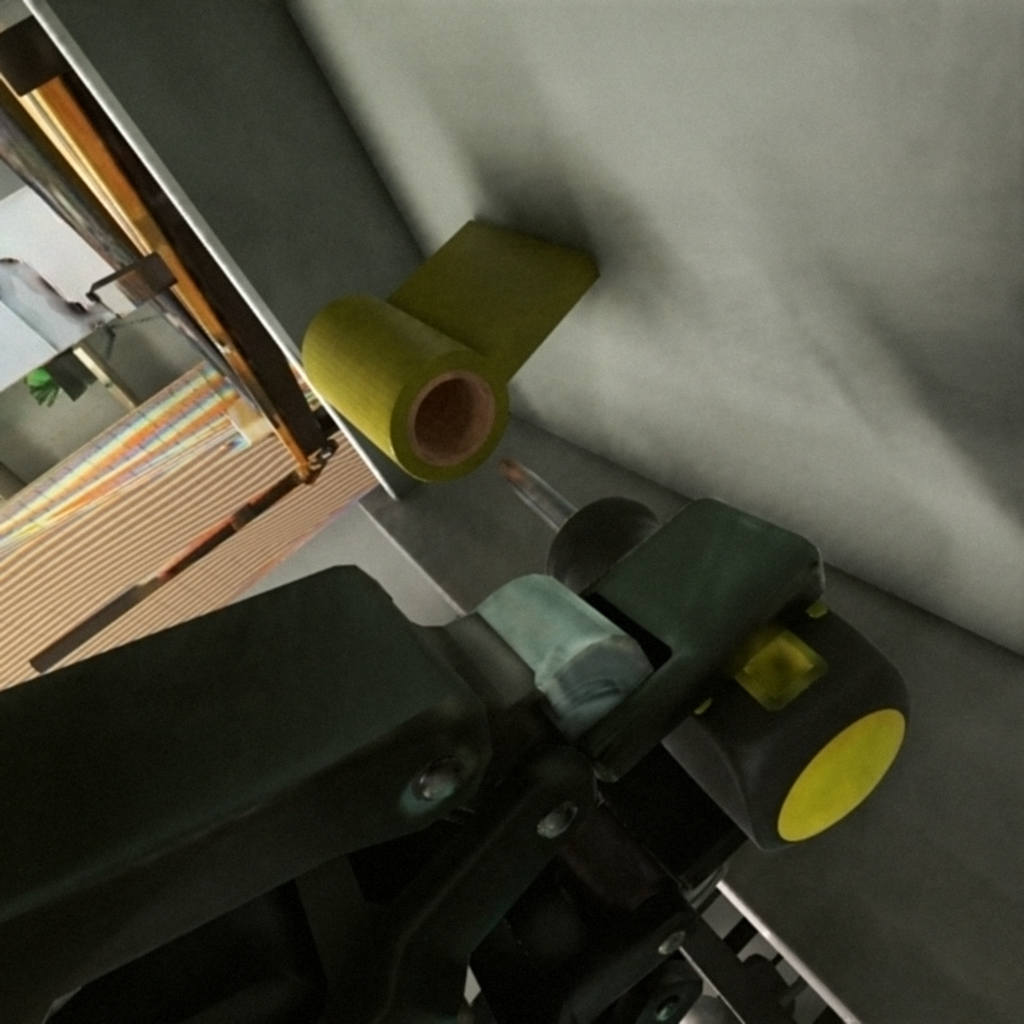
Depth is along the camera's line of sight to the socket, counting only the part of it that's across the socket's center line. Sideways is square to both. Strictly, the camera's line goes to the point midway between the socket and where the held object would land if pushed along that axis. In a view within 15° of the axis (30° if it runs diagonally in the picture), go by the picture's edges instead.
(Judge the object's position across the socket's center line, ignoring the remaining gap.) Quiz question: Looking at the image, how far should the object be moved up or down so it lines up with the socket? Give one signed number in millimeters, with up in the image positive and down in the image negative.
+1.2 mm

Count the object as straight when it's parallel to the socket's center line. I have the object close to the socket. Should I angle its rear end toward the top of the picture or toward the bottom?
Top

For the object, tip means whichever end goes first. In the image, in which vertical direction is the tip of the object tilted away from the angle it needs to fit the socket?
Up

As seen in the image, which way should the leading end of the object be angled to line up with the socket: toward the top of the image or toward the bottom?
bottom

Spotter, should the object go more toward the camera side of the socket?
Yes

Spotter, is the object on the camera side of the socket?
No

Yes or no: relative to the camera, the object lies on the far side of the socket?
Yes

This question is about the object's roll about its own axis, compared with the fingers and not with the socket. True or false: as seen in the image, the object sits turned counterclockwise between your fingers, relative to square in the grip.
True

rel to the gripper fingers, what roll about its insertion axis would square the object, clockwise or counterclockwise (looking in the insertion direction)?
clockwise

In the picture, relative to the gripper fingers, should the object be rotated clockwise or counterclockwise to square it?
It should be rotated clockwise.

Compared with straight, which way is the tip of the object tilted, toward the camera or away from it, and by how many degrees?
Away from the camera, 5.3°
